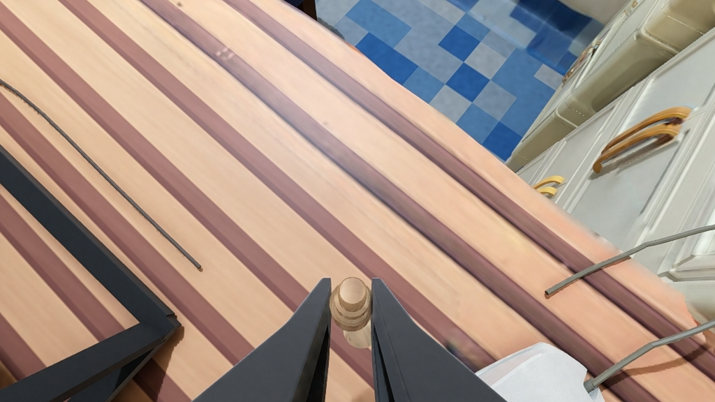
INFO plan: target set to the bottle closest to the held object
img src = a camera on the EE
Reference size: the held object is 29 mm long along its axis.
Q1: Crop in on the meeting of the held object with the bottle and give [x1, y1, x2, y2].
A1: [310, 230, 440, 360]
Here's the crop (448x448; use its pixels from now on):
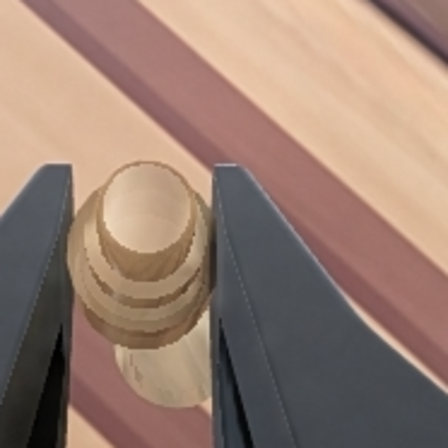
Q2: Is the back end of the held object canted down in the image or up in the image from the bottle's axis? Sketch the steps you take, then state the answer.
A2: Leading end at x=143, y=275
20 mm back along its center line: x=145, y=232
If it were straight, that would be at x=145, y=290
The difference has a component of 57.8 px up in the image
At about 12.58 px/mm, that's 57.8 / 12.58 = 4.6 mm
Its back end leans asin(4.6 / 20) = 13° that way, so its leading end points down in the image
So: Up
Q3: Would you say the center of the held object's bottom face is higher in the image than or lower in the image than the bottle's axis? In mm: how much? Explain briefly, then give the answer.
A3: Leading end at x=143, y=275, bottle at x=180, y=353
Gap along the axis ≈ 7.6 mm
Pushed straight on, it lands at x=142, y=270
Its miss has a component of 83.2 px up in the image
Scale that way ≈ 10.09 px/mm
Offset = 83.2 / 10.09 = 8.2 mm
So: Higher, 8.2 mm
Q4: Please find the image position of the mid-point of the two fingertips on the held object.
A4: x=142, y=213
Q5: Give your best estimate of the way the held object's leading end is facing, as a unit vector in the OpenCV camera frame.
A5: [-0.02, 0.47, 0.88]
